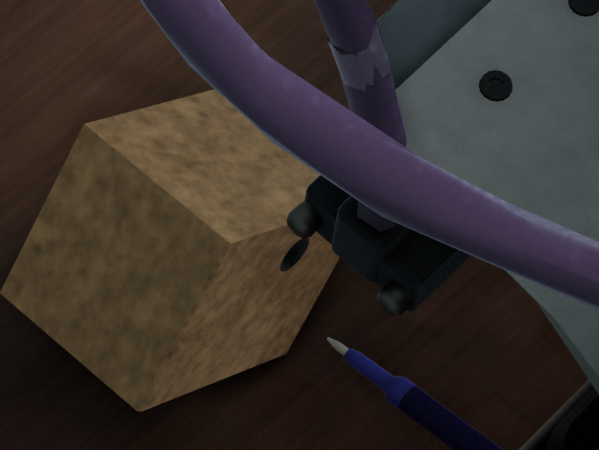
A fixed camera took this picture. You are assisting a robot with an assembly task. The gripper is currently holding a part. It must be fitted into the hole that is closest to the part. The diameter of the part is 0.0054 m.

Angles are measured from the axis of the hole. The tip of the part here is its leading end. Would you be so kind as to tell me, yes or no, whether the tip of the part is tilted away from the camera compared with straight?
Yes

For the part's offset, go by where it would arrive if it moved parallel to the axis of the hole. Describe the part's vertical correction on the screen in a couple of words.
Move it up

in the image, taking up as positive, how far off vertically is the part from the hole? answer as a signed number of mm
-8 mm

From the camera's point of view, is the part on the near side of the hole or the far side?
The near side.

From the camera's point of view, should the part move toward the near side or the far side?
Toward the far side.

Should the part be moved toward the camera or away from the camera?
away from the camera

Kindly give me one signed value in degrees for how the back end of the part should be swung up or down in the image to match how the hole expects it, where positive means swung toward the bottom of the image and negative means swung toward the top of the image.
+3°

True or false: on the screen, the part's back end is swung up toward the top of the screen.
True
